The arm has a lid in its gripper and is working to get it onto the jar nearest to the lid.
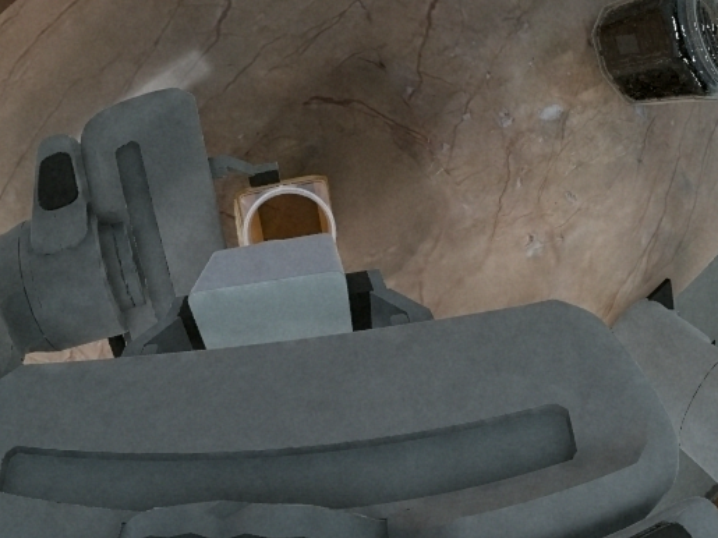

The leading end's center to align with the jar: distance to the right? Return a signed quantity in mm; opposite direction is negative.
3.5

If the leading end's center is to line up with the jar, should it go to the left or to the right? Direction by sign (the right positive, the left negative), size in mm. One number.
3.5

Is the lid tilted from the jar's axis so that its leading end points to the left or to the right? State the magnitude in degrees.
2 degrees right

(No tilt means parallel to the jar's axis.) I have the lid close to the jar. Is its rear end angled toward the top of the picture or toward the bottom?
Bottom

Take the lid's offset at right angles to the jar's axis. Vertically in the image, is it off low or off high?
Low

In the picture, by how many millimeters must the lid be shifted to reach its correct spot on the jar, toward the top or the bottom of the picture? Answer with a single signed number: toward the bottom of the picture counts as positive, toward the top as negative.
-19.0 mm

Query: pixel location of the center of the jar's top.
(289, 235)

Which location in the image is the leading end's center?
(282, 293)

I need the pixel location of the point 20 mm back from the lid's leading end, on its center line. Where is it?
(280, 321)

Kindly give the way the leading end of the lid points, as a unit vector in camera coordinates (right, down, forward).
[0.08, -0.53, 0.84]

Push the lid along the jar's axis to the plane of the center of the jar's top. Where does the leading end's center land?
(282, 270)

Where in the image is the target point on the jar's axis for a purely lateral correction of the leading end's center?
(290, 250)
